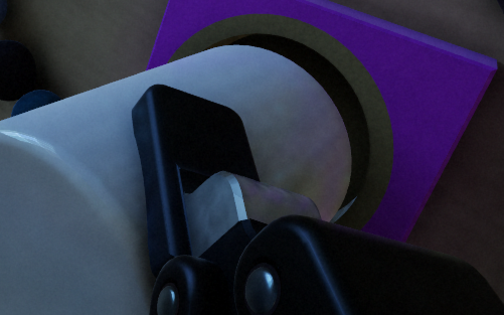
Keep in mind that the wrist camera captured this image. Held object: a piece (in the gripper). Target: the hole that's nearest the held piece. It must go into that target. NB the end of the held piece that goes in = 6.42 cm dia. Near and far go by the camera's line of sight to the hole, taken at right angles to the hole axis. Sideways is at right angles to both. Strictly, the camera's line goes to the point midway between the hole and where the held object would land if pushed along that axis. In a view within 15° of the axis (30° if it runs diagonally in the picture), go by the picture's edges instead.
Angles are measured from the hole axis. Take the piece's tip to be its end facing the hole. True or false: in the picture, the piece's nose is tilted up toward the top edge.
True
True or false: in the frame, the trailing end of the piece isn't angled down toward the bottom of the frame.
False
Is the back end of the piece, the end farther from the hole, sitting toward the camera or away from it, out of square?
Away from it
